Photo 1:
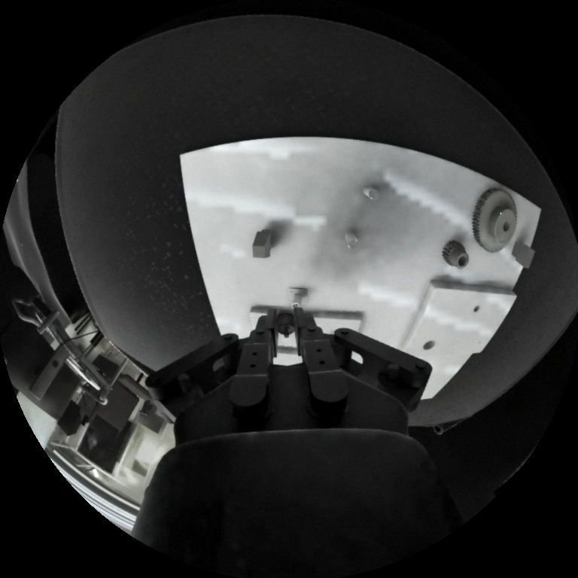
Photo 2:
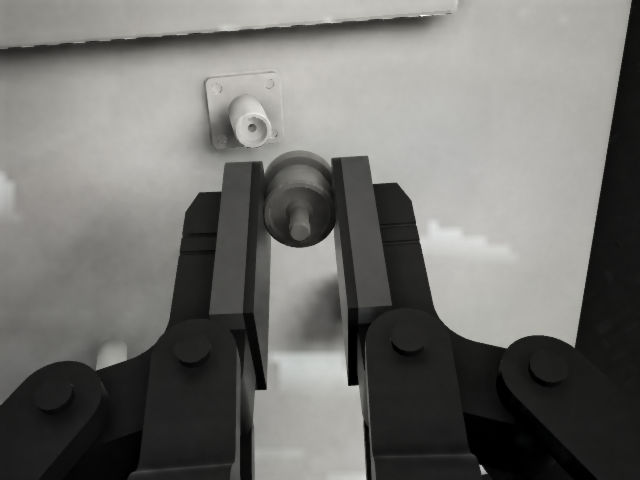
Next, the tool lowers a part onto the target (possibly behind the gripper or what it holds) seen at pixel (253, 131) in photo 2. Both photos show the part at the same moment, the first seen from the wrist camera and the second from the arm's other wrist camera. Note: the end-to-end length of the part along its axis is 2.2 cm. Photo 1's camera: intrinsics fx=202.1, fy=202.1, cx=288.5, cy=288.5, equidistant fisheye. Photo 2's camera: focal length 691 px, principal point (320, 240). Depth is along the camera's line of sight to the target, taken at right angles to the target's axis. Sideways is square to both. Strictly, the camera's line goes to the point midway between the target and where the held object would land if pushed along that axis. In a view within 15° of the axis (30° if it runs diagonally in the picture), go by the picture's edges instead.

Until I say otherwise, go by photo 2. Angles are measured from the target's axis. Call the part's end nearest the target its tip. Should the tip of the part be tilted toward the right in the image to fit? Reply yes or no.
no

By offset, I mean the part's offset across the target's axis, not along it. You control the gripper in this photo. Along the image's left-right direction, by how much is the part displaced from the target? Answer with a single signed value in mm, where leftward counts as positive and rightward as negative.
-4 mm

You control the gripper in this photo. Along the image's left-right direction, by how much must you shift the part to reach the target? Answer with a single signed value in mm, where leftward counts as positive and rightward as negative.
+4 mm

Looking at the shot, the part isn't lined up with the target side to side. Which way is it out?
Right

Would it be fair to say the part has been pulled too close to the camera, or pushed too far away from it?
pushed

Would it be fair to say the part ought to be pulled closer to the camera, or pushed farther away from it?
pulled

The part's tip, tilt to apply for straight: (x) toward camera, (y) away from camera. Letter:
x

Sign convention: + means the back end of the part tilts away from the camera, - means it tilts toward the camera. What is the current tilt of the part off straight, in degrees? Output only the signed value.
-4

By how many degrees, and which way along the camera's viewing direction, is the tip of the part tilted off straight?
4° away from the camera
